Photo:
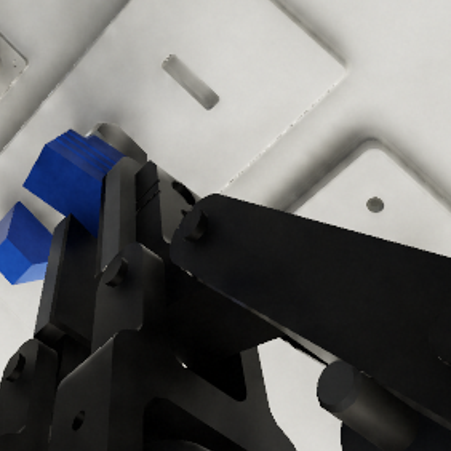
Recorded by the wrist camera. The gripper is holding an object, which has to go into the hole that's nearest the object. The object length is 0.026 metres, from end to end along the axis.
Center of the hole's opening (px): (118, 151)
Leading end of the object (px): (106, 160)
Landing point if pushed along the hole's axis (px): (110, 157)
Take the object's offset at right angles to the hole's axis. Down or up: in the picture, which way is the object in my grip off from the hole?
down
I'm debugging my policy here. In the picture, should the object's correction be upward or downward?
Upward
